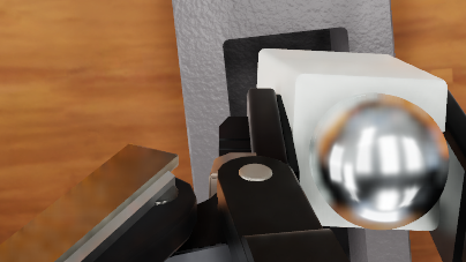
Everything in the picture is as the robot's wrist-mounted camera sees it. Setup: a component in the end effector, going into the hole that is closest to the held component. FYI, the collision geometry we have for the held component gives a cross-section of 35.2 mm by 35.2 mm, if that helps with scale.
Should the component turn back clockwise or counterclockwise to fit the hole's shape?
counterclockwise
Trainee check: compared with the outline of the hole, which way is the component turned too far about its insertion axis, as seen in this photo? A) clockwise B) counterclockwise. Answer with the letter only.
A
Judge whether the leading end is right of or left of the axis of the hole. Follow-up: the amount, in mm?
right, 6 mm
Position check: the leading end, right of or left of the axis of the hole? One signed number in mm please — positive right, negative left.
6
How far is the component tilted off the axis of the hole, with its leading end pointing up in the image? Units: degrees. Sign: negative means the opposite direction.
-5
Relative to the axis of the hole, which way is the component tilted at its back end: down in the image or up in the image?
up
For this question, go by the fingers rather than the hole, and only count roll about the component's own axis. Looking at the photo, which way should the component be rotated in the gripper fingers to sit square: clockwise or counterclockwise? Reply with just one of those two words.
counterclockwise
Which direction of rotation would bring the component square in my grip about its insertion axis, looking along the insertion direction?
Counterclockwise
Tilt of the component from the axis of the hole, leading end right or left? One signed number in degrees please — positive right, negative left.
1
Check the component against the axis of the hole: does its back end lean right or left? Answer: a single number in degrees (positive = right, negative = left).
-1
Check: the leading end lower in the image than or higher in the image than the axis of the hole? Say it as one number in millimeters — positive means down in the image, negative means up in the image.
3
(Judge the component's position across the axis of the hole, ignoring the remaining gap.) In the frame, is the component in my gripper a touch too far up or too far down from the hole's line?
down
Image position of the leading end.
x=321, y=118
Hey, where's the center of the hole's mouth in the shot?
x=290, y=95
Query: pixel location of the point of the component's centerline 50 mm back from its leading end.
x=357, y=144
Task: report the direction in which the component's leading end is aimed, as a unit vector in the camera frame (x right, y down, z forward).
[-0.01, -0.05, 1.00]
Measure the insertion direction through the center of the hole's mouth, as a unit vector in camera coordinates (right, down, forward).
[-0.02, -0.13, 0.99]
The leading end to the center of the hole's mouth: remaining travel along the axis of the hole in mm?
Unclear when looking along the axis: about 10 to 35 mm. A side view would help.
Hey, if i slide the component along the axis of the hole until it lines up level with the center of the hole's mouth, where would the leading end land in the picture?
x=310, y=104
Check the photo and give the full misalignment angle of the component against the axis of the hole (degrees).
5°
